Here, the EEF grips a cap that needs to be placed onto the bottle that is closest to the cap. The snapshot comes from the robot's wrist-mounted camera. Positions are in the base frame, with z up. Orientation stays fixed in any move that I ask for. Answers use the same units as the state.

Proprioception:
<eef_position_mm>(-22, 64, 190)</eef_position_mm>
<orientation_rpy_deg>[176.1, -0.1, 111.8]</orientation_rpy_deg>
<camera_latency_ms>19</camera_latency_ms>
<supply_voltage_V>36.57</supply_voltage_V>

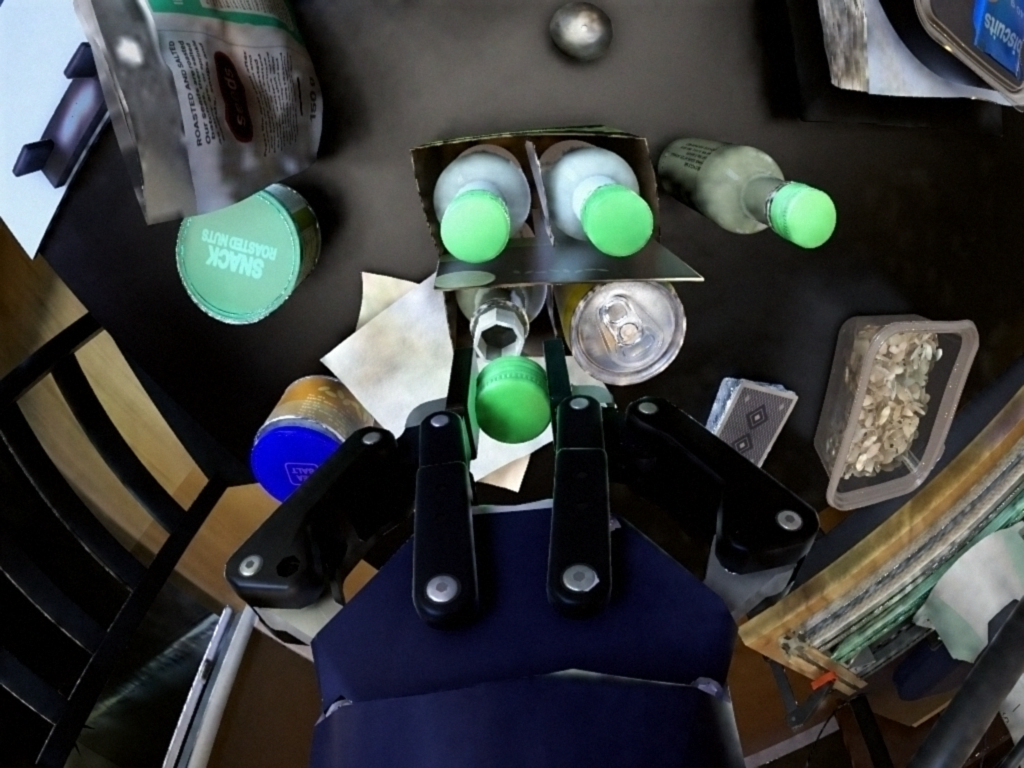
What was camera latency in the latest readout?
19 ms

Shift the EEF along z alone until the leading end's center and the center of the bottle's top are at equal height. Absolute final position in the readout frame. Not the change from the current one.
(-22, 64, 155)
